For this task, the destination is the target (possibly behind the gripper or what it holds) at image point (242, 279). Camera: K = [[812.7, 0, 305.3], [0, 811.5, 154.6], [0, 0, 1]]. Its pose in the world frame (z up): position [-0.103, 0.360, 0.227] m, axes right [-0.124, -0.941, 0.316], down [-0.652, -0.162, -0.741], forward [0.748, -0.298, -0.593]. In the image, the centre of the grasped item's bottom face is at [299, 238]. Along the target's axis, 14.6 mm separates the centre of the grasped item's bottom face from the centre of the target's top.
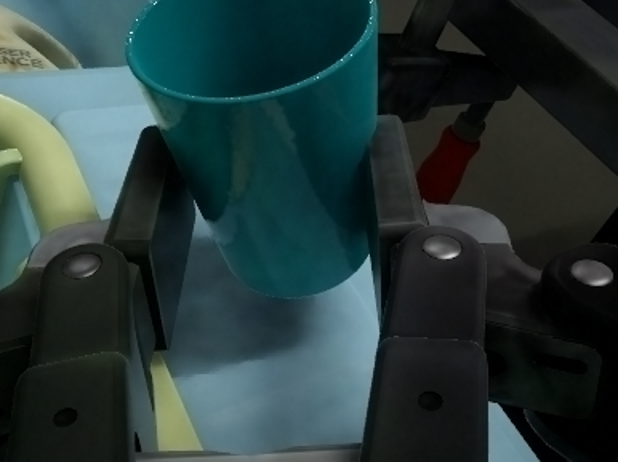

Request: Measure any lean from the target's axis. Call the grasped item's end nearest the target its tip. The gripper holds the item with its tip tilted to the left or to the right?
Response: The tip is tilted to the right.
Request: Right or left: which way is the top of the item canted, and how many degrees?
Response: Left, 25 degrees
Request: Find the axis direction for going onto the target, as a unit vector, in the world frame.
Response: [0.00, 0.00, -1.00]
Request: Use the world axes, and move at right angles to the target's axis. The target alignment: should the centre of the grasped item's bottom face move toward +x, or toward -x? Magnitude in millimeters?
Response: 0 mm
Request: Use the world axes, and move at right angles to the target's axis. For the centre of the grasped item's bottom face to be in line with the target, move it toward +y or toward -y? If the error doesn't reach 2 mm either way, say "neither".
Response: +y
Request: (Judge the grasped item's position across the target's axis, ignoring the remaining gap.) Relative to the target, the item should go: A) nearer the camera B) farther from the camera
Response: A
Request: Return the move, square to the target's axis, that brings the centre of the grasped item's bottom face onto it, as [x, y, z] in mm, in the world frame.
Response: [0.3, 7.9, 0.0]
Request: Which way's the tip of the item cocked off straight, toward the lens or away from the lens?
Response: Away
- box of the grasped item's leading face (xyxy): [225, 185, 374, 300]
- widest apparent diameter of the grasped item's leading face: 152 px
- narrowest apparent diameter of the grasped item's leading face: 113 px
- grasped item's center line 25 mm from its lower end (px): [278, 149]
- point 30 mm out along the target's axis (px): [285, 177]
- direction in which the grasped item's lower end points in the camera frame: [0.14, 0.73, 0.67]
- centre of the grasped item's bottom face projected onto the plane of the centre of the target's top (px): [277, 285]
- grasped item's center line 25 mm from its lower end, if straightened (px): [341, 147]
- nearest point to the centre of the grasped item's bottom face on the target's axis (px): [262, 232]
